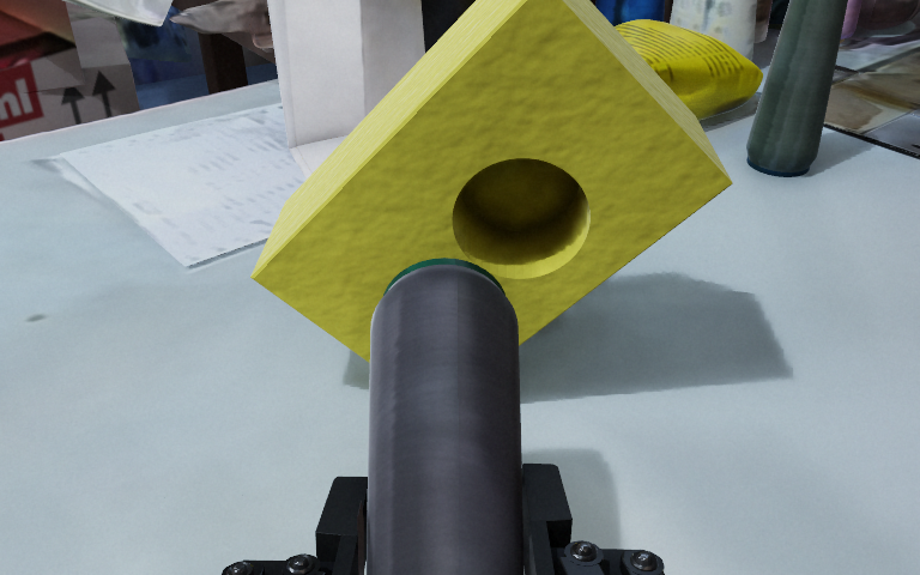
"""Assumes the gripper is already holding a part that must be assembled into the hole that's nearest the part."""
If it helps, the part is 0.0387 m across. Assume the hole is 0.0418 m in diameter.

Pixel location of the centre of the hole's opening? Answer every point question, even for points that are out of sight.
(520, 221)
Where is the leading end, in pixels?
(444, 310)
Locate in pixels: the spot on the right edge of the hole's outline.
(590, 222)
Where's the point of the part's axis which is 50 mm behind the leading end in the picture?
(444, 448)
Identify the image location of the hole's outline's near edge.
(523, 158)
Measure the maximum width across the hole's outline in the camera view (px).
138 px
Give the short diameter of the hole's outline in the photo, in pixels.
120 px
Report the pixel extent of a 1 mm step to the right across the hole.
3.3
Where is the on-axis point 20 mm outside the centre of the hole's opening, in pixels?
(522, 256)
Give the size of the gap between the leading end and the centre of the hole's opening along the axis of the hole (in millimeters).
36.0 mm
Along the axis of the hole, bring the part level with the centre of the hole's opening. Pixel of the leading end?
(450, 242)
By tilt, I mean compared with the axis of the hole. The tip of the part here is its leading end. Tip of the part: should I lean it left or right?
Right.
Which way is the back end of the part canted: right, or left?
It's canted right.
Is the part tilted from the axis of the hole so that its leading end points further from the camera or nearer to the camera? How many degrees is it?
Nearer, 1 degree
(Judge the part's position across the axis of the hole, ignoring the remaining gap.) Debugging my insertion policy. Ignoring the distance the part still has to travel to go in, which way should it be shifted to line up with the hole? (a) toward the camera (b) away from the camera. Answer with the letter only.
a
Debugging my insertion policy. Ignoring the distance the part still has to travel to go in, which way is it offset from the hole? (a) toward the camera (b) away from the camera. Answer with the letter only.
b
